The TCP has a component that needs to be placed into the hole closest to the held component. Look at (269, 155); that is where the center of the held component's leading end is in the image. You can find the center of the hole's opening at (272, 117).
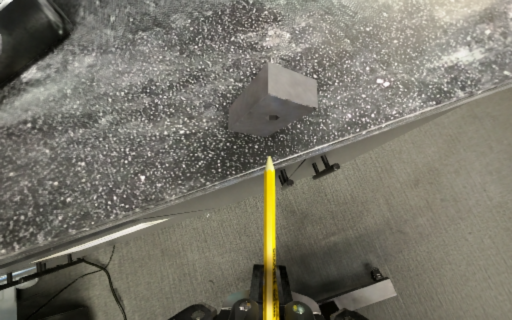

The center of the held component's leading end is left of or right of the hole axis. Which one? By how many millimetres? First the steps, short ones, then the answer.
Leading end at (269, 155), hole at (272, 117)
Gap along the axis ≈ 30.5 mm
Pushed straight in, it lands at (269, 115)
Its miss has a component of 3.1 px left
Scale that way ≈ 1.34 px/mm
Offset = 3.1 / 1.34 = 2.3 mm
So: 2.3 mm left
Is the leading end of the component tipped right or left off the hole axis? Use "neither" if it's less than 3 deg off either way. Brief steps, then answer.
Leading end at (269, 155)
50 mm back along its center line: (269, 229)
If it were straight, that would be at (269, 230)
The difference has a component of 0.3 px left
At about 1.52 px/mm, that's 0.3 / 1.52 = 0.2 mm
Its back end leans asin(0.2 / 50) = 0° that way
So: neither
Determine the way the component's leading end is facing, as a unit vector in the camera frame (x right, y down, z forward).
[0.01, -0.99, 0.16]
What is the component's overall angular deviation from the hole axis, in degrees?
2
